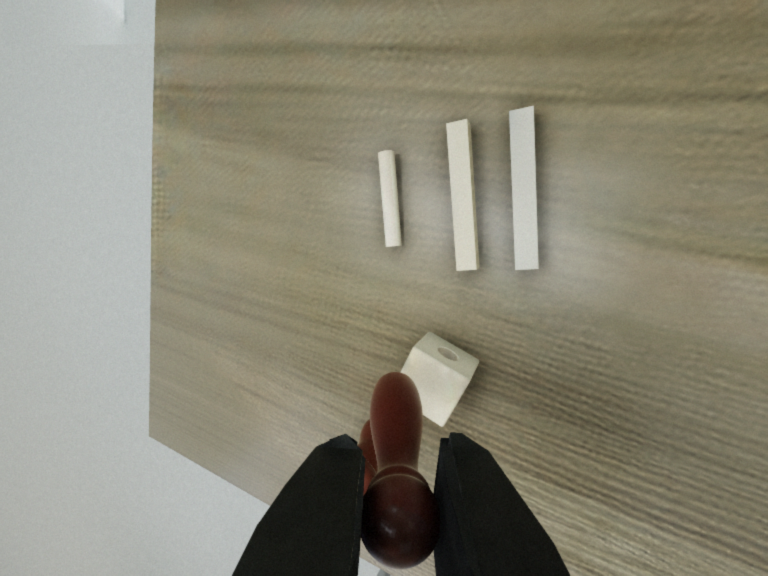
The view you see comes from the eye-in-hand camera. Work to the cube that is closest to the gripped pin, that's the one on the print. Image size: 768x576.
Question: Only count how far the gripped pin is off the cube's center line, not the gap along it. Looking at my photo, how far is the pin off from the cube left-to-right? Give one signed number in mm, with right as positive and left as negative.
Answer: -6 mm
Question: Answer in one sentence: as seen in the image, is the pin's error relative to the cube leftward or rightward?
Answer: Its error is leftward.
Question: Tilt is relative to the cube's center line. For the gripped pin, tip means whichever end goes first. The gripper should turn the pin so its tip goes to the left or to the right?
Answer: So the tip goes to the right.
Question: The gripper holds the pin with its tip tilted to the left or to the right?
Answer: The tip is tilted to the left.
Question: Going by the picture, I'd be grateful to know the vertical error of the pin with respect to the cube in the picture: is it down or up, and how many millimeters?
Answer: Up, 9 mm
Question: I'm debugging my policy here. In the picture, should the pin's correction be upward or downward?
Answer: Downward
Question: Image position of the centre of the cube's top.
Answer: (427, 387)
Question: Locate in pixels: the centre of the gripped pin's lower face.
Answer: (395, 391)
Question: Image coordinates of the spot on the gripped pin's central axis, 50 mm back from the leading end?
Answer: (398, 475)
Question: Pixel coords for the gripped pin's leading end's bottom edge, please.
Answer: (395, 410)
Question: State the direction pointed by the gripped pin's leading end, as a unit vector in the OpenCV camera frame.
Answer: [0.02, -0.14, 0.99]
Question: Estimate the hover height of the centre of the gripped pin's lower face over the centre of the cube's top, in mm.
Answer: 26 mm
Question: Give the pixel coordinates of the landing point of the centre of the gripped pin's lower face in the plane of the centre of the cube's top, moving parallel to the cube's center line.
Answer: (415, 367)
